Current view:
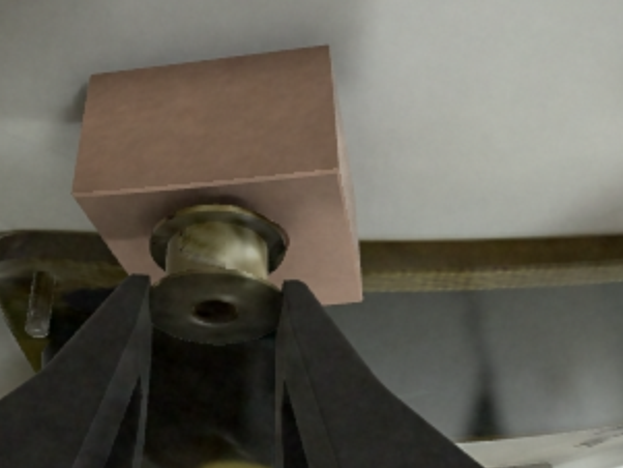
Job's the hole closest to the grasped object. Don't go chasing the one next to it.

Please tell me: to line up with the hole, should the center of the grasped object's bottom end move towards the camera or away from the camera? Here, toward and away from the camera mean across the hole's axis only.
Away
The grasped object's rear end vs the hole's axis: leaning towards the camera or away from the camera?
Towards
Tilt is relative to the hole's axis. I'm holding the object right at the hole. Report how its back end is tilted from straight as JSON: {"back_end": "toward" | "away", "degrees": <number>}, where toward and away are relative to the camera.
{"back_end": "toward", "degrees": 7.3}
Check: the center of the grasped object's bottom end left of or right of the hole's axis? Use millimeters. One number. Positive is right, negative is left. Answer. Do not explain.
-0.4
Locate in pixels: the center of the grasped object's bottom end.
x=217, y=245
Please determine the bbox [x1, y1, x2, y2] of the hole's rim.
[152, 208, 289, 273]
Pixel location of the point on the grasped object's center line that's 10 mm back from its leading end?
x=215, y=302
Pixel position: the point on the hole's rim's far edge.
x=219, y=273
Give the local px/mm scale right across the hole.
6.1
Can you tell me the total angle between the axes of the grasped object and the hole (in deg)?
7.3
